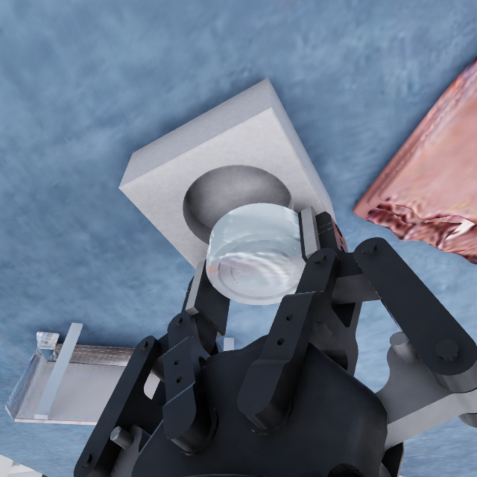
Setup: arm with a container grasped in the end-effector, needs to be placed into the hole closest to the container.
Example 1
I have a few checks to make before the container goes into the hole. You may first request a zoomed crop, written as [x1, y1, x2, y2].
[110, 120, 390, 400]
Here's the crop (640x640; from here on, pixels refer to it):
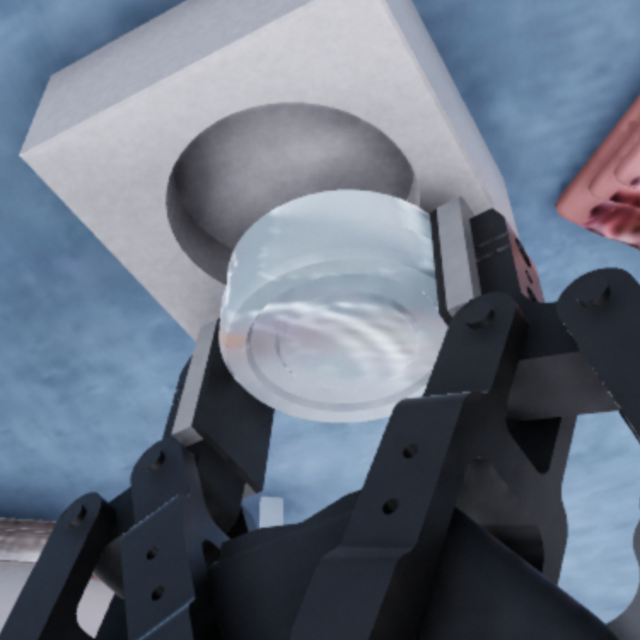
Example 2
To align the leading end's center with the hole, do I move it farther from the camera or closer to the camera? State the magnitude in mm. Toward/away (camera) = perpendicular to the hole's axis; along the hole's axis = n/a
Closer, 16.7 mm
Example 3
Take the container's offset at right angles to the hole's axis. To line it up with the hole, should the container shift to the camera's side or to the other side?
the camera's side
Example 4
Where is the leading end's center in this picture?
(342, 274)
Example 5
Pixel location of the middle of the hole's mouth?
(292, 210)
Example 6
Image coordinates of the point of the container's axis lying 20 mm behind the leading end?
(347, 341)
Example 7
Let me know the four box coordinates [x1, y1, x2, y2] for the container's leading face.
[229, 185, 455, 349]
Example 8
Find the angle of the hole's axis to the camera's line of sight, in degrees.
39 degrees
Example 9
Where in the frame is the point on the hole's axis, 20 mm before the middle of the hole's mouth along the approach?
(291, 275)
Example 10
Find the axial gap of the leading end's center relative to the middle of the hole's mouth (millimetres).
2.2 mm
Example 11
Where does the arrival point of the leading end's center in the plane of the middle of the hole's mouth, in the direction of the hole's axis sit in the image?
(342, 268)
